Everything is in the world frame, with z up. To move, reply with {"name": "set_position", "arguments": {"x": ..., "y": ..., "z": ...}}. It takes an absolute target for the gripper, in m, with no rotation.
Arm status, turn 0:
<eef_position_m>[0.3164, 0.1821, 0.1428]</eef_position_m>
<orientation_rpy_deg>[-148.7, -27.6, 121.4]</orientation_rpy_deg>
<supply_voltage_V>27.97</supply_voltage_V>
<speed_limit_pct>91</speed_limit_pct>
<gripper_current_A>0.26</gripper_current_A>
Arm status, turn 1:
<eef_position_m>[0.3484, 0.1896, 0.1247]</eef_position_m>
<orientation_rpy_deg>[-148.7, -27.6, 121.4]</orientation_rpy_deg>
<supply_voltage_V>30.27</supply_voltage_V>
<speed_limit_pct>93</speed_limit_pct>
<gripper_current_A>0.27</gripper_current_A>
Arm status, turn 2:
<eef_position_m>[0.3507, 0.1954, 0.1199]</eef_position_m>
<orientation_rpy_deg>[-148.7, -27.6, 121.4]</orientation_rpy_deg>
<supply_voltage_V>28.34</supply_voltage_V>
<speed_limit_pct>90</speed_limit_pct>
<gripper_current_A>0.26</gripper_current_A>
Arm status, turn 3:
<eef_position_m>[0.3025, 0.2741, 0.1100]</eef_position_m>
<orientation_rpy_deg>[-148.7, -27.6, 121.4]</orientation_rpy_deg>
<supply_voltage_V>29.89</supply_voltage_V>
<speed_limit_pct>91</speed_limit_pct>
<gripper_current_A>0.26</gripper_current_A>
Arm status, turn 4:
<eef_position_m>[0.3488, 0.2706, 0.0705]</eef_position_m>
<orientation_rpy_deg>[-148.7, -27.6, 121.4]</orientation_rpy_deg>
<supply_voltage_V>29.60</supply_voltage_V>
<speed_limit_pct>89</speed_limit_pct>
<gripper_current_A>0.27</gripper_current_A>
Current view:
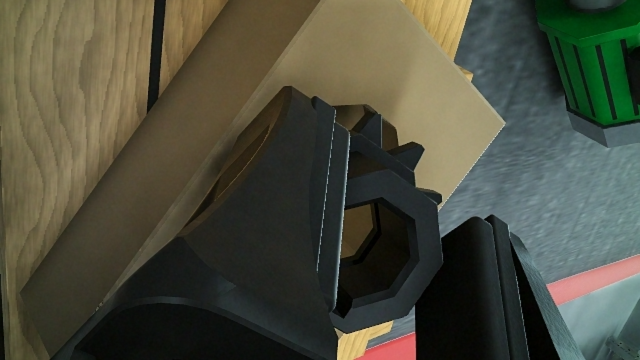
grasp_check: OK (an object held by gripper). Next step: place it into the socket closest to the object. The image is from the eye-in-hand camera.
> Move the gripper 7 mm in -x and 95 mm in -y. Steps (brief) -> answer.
Now at [0.3488, 0.2706, 0.0705]
Move by [-0.0070, -0.0950, 0.0000]
x: 0.3488 - 0.0070 = 0.3418
y: 0.2706 - 0.0950 = 0.1756
z: 0.0705 + 0.0000 = 0.0705
So: {"name": "set_position", "arguments": {"x": 0.3418, "y": 0.1756, "z": 0.0705}}
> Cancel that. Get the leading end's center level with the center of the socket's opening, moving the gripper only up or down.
{"name": "set_position", "arguments": {"x": 0.3488, "y": 0.2706, "z": 0.0543}}
